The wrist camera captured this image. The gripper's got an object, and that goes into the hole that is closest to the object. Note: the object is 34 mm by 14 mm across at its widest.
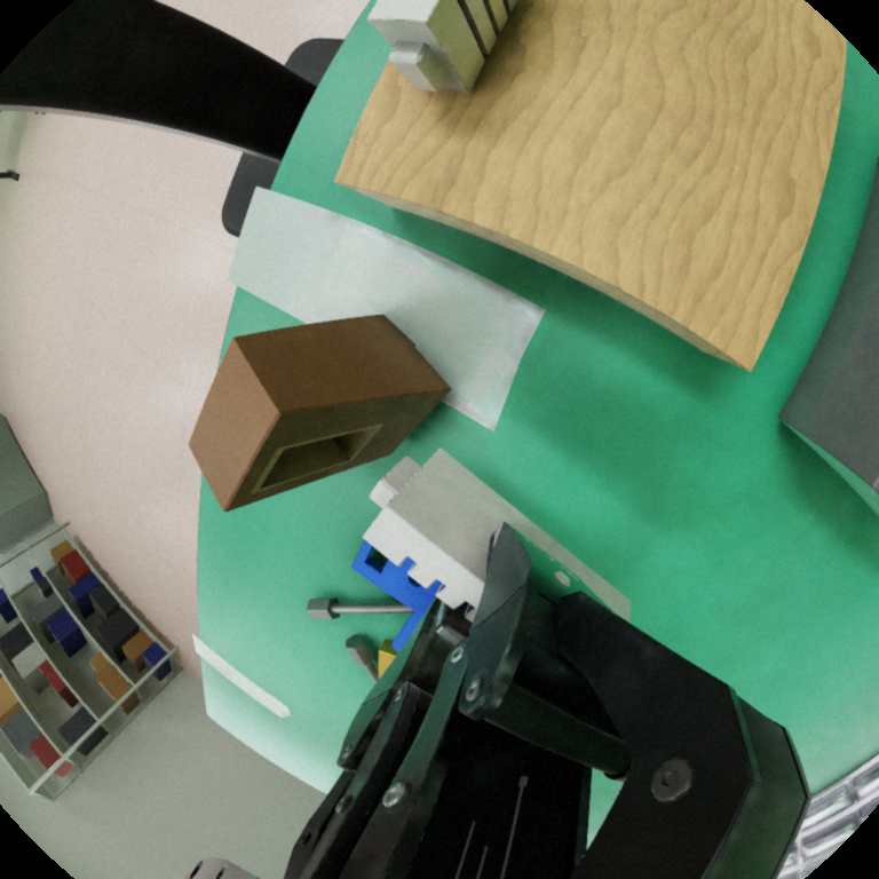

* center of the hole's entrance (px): (322, 455)
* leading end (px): (387, 475)
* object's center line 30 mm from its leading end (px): (474, 544)
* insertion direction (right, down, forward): [-0.63, -0.76, 0.19]
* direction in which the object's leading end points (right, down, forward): [-0.78, -0.63, 0.06]
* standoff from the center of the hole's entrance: 15.1 mm
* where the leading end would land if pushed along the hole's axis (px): (355, 433)
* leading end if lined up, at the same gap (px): (353, 499)
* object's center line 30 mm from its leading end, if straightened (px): (457, 562)

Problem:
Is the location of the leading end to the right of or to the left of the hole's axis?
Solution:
right

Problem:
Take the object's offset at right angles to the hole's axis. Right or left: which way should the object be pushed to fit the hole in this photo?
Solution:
It should be pushed to the left.

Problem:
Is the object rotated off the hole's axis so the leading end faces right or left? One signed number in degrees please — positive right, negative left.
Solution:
-13

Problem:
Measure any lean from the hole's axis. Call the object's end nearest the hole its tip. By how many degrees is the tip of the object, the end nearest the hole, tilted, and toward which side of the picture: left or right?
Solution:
13° to the left

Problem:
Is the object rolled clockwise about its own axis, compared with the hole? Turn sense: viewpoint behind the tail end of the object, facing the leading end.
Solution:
no

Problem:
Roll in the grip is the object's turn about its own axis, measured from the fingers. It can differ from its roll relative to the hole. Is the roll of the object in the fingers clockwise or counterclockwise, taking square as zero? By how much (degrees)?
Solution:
counterclockwise, 8°

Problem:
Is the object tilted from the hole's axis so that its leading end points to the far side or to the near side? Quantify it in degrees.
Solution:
near side, 4°
